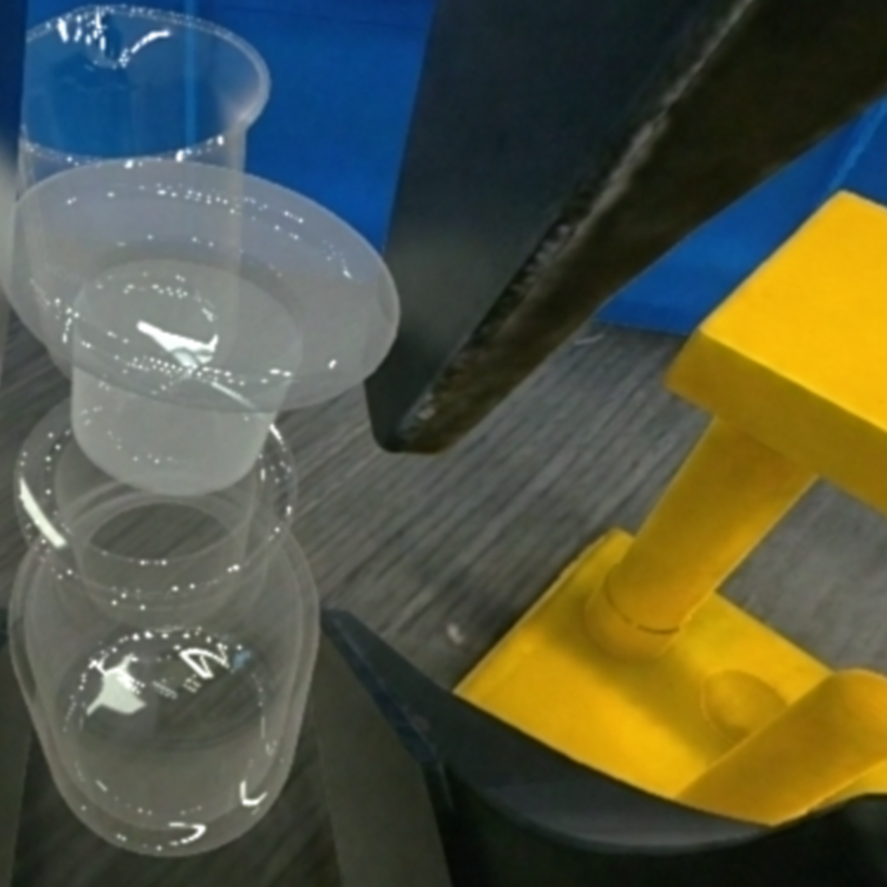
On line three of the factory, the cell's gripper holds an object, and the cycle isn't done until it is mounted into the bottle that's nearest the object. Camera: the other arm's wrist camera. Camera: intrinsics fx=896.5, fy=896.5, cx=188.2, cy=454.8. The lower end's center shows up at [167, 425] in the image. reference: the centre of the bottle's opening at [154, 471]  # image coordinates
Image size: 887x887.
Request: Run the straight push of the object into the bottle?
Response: No. Swing the object's back end 11° to the left and 7° toward the viewer, pivoting on its lower end. Move the object 1.7 mm to the left and 1.4 mm toward the viewer. Then slide it straight in.

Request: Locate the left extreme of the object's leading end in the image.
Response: [70, 416]

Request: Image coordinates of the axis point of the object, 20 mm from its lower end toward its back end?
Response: [201, 273]

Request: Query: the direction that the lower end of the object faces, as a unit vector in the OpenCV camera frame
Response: [-0.18, 0.72, 0.67]

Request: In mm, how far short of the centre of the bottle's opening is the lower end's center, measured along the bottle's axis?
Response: 6.4 mm

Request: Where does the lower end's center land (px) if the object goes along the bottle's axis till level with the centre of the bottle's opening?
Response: [168, 461]

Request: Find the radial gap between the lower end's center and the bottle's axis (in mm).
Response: 2.2 mm
